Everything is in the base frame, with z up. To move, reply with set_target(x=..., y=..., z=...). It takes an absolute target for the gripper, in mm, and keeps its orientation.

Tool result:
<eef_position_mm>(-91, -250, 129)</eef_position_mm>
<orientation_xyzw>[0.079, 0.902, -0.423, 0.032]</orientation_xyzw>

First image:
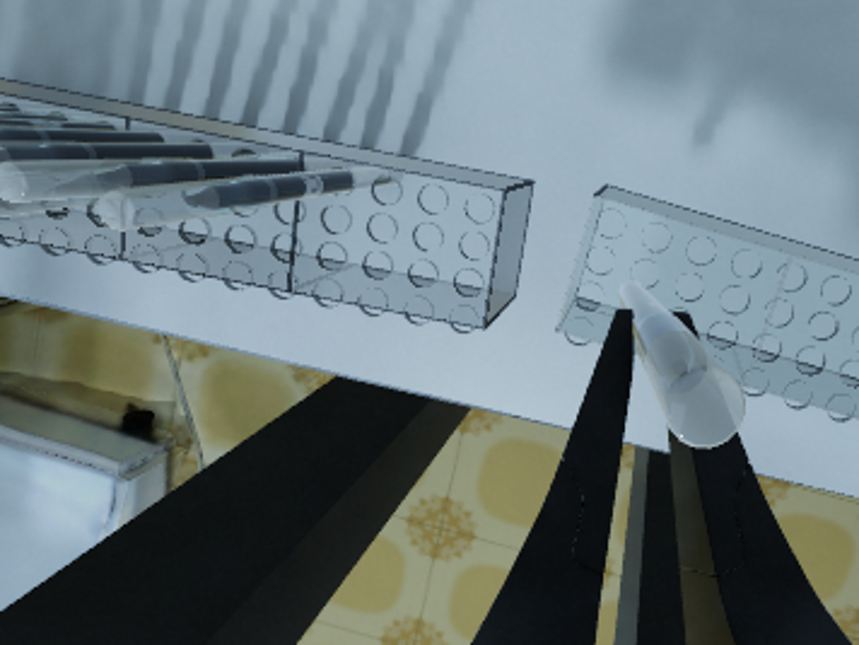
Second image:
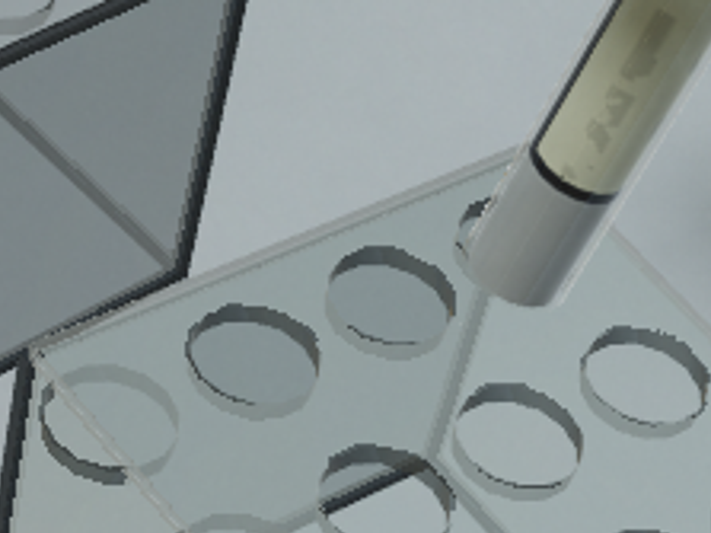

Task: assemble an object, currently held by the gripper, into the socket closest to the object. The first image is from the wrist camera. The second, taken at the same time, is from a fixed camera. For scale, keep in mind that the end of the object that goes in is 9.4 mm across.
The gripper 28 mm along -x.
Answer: set_target(x=-119, y=-250, z=129)
